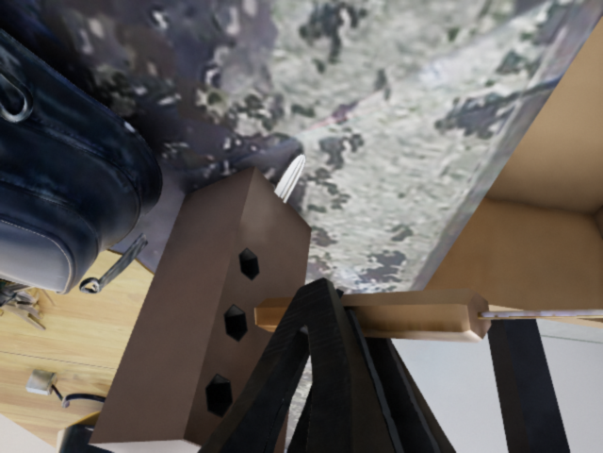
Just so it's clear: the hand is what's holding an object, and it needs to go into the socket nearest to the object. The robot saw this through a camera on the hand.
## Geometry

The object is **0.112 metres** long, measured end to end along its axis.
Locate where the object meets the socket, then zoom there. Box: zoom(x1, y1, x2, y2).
zoom(210, 260, 310, 360)
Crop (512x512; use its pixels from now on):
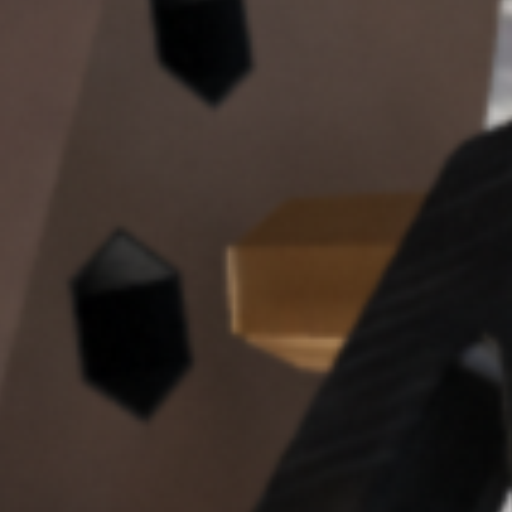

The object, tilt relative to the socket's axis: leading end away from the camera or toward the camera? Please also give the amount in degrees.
Away, 21°

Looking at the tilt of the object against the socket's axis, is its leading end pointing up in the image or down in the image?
Up

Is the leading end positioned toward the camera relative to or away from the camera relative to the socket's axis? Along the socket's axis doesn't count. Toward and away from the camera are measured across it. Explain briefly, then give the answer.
Leading end at [282, 283], socket at [132, 324]
Gap along the axis ≈ 9.2 mm
Pushed straight in, it lands at [176, 305]
Its miss has a component of 46.1 px away from the camera
Scale that way ≈ 9.5 px/mm
Offset = 46.1 / 9.5 = 4.9 mm
Answer: Away

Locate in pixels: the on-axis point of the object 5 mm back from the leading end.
[324, 283]

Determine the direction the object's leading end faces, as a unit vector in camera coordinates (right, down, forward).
[-0.62, 0.16, 0.77]

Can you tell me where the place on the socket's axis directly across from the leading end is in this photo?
[240, 301]
